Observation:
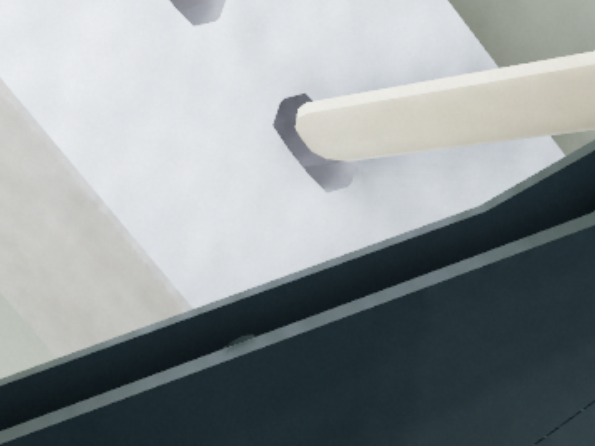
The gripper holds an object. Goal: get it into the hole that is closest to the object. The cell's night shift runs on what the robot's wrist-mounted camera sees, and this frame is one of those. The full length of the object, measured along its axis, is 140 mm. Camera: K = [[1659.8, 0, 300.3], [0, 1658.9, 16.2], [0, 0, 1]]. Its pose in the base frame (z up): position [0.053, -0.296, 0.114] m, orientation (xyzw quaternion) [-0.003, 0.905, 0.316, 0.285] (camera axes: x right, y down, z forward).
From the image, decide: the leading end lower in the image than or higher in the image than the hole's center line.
Higher
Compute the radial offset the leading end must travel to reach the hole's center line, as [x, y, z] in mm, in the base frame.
[-1.1, 1.2, -1.1]
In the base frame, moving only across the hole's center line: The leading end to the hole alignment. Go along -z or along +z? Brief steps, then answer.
Move down in the image ≈ 0.7 mm, along [-0.34, 0.77, 0.54]
Move farther from the camera ≈ 1.9 mm, along [-0.48, 0.35, -0.81]
z: 0.7 × 0.54 + 1.9 × -0.81 = -1.2 mm
Answer: -z
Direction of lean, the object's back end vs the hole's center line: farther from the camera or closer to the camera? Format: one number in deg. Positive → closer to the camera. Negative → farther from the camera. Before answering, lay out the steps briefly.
Leading end at (304, 135)
20 mm back along its center line: (480, 108)
If it were straight, that would be at (437, 115)
The difference has a component of 46.4 px farther from the camera
At about 12.14 px/mm, that's 46.4 / 12.14 = 3.8 mm
Its back end leans asin(3.8 / 20) = 11° that way, so its leading end points closer to the camera
Answer: -11
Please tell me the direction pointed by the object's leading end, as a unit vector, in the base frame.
[0.88, 0.46, -0.09]
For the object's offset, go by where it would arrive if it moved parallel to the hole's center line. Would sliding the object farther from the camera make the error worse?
No
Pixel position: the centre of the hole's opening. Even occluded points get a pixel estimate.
(316, 142)
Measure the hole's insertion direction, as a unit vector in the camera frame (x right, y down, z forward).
[-0.45, 0.13, 0.88]
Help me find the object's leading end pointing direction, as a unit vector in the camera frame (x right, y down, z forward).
[-0.61, 0.15, 0.77]
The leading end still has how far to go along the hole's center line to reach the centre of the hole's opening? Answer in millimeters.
1.7 mm
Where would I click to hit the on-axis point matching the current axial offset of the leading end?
(326, 141)
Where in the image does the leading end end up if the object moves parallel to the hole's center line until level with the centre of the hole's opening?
(294, 137)
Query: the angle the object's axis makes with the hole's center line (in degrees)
11
